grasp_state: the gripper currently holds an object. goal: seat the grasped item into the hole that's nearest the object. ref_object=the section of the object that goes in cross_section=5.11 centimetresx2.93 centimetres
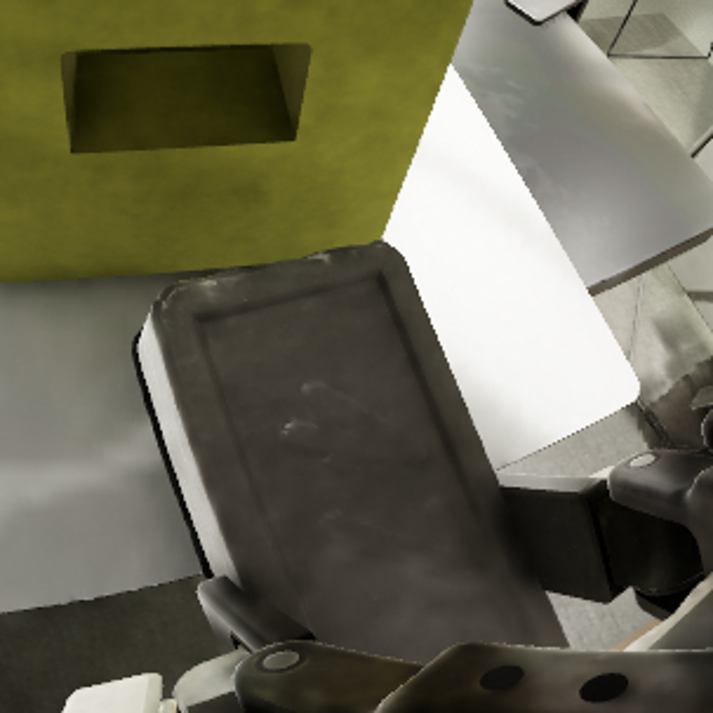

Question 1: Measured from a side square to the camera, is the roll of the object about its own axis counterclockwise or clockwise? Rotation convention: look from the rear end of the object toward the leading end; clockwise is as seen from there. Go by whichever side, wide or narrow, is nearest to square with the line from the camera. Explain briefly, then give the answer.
Across its leading end, its midline runs from (144, 305) to (354, 258)
Square to the camera, that would run from (146, 315) to (362, 245)
So it's rolled about 20° clockwise
So: clockwise
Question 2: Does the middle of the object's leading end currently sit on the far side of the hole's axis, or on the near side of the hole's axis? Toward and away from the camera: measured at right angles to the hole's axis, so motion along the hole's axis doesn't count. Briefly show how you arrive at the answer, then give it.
Leading end at (255, 281), hole at (184, 101)
Gap along the axis ≈ 37.1 mm
Pushed straight in, it lands at (228, 138)
Its miss has a component of 43.1 px to the far side
Scale that way ≈ 3.11 px/mm
Offset = 43.1 / 3.11 = 13.9 mm
So: far side
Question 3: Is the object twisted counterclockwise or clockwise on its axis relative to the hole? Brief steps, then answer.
Across its leading end, its midline runs from (144, 305) to (354, 258)
Matched to the hole, that would run from (143, 310) to (359, 252)
So it's rolled about 8° clockwise
So: clockwise
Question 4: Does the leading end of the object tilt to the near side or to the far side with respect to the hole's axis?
near side
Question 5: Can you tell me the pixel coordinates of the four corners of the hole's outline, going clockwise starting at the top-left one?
(54, 51), (314, 42), (295, 141), (70, 154)
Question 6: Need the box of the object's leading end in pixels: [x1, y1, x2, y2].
[136, 230, 383, 325]
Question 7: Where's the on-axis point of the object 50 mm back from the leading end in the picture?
(348, 526)
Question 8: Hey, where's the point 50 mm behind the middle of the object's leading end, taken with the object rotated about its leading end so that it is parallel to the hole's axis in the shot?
(314, 537)
